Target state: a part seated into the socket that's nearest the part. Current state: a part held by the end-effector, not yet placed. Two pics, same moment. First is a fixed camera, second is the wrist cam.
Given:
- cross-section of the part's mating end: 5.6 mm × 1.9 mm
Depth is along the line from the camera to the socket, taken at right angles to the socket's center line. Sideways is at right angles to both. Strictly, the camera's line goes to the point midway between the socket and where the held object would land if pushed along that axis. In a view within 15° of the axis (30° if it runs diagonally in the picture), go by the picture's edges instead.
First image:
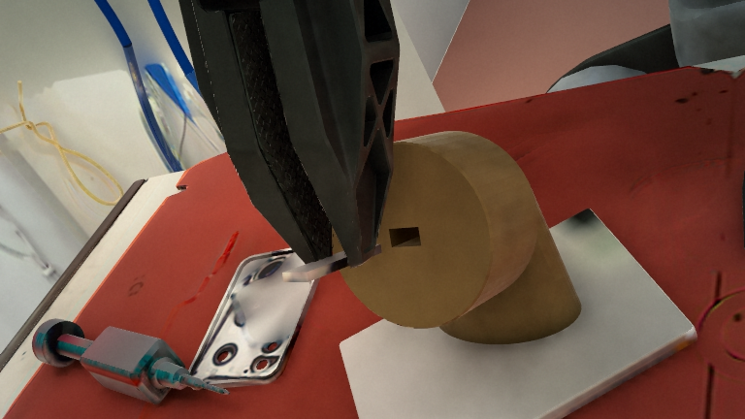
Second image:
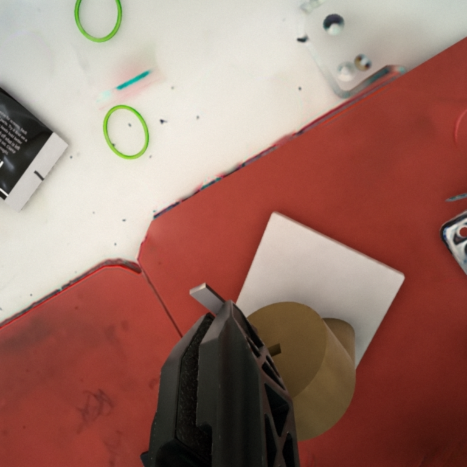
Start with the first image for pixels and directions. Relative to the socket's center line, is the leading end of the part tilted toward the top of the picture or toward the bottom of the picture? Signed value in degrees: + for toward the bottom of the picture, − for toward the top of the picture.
1
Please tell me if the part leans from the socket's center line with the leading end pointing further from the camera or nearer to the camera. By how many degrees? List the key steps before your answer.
Leading end at (373,247)
30 mm back along its center line: (296,276)
If it were straight, that would be at (287,281)
The difference has a component of 9.3 px nearer to the camera
At about 3.98 px/mm, that's 9.3 / 3.98 = 2.3 mm
Its tail end leans asin(2.3 / 30) = 4° that way, so its leading end points further from the camera
So: further, 4 degrees
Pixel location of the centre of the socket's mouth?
(404,237)
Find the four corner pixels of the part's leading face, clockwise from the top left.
(364,243), (382,242), (383,251), (365,252)
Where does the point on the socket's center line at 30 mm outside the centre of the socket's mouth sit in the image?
(329,267)
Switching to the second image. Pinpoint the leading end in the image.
(252,333)
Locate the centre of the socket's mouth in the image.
(270,351)
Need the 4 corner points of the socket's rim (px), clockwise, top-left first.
(260,351), (279,342), (281,352), (261,361)
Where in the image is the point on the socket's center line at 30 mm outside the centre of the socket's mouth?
(228,306)
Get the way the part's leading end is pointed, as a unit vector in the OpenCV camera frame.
[0.56, 0.58, 0.59]
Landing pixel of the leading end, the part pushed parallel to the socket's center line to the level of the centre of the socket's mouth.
(270,353)
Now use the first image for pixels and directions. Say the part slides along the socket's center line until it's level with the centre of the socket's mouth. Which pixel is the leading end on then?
(405,235)
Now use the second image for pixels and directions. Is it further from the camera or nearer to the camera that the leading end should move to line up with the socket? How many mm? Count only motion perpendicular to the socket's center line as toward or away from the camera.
further, 0.3 mm
